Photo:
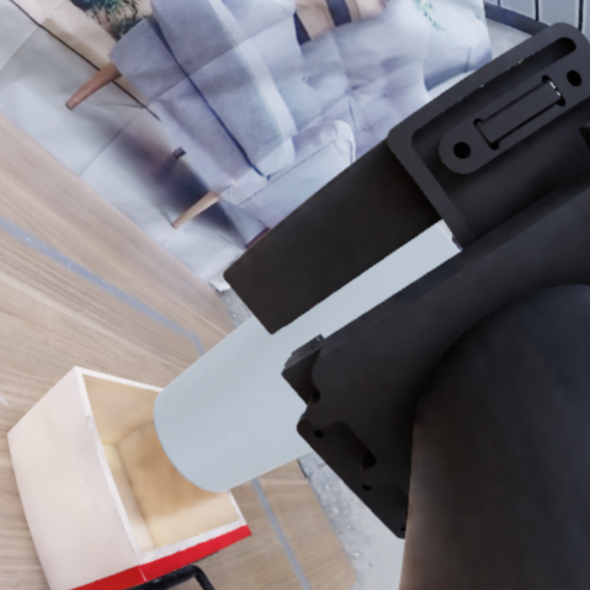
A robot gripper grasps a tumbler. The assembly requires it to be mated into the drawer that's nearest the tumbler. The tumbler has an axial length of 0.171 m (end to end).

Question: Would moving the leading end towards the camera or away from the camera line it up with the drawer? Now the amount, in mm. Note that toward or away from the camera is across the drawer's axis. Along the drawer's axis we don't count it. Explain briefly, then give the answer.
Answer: Leading end at [196, 438], drawer at [166, 457]
Gap along the axis ≈ 23.1 mm
Pushed straight in, it lands at [170, 454]
Its miss has a component of 4.6 px away from the camera
Scale that way ≈ 0.87 px/mm
Offset = 4.6 / 0.87 = 5.3 mm
Answer: 5.3 mm towards

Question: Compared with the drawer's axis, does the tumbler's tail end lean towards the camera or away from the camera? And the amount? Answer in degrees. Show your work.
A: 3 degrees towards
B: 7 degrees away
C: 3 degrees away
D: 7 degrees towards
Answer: If it were straight, the tumbler would be seen about 61° from end-on
It's seen about 58° from end-on
Its tail end leans 61 - 58 = 3° towards the camera, so its leading end points away from the camera
Answer: A
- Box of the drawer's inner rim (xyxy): [81, 372, 240, 553]
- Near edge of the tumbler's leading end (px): [165, 457]
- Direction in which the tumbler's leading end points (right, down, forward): [-0.81, 0.54, 0.21]
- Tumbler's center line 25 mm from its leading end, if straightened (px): [228, 418]
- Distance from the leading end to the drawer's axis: 5.3 mm
